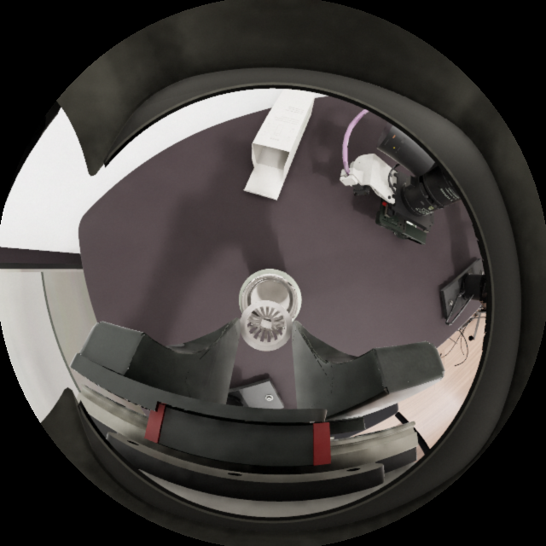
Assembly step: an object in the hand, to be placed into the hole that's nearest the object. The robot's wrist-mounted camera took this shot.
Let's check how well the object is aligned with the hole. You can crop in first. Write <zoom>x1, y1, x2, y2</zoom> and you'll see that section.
<zoom>180, 250, 340, 410</zoom>
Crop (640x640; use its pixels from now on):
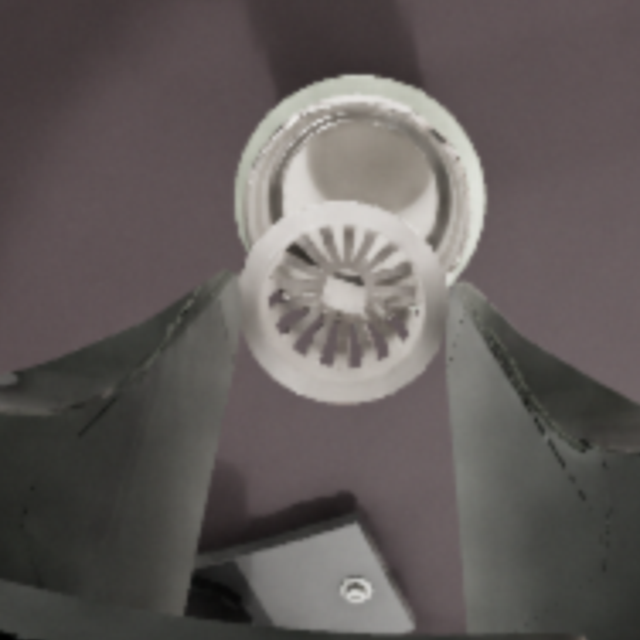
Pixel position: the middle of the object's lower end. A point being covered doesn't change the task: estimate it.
[346, 285]
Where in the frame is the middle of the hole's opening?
[356, 214]
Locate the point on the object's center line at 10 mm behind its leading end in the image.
[343, 297]
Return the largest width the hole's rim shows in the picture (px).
218
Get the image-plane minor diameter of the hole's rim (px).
212
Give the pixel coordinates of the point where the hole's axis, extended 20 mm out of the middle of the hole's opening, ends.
[351, 231]
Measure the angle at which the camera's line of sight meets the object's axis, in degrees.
15
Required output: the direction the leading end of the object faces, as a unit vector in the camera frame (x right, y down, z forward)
[0.02, 0.00, 1.00]
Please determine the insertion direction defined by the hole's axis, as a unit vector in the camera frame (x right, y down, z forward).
[0.02, -0.01, 1.00]
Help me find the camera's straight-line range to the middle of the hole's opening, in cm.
16.6 cm
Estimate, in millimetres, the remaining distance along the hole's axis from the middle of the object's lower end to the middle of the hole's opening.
Hard to tell from nearly end-on: probably 0 to 7 mm. A look from the side would settle it.
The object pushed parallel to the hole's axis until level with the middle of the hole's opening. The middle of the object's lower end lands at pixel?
[346, 285]
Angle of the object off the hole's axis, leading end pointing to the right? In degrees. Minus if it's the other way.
0
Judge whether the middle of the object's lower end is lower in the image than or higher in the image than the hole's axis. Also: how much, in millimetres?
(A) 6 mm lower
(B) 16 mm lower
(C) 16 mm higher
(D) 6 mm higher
B
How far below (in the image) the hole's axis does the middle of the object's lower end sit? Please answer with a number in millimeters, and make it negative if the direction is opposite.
+16
